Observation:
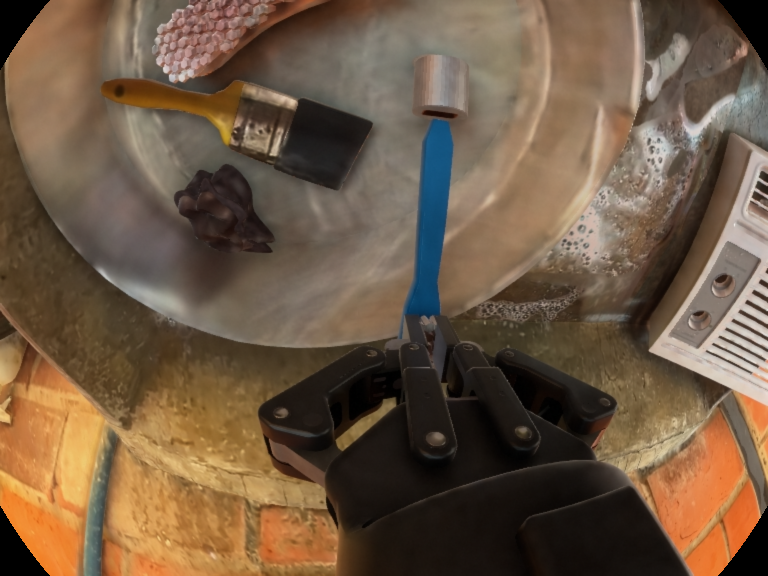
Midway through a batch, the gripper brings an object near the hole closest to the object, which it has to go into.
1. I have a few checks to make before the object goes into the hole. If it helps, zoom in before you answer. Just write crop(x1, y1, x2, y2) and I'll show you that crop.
crop(350, 80, 500, 230)
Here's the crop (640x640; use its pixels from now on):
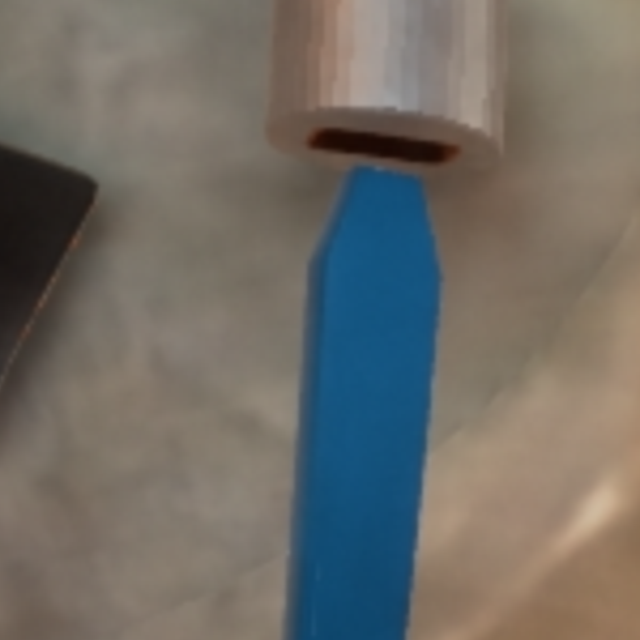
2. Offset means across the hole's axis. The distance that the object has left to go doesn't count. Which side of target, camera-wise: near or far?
Near.
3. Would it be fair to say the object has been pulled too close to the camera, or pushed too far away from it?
pulled
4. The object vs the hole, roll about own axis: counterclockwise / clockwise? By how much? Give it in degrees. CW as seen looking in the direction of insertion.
Clockwise, 8°
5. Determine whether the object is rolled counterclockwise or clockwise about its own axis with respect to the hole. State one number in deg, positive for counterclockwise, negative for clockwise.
-8
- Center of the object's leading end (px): [381, 173]
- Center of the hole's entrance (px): [382, 146]
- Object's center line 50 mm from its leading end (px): [352, 562]
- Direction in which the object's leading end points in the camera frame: [0.06, -0.95, -0.32]
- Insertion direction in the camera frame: [0.07, -0.95, -0.30]
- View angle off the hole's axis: 74°
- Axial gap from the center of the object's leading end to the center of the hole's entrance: 5 mm
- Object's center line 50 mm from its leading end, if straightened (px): [352, 562]
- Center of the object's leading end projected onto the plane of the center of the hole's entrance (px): [383, 139]
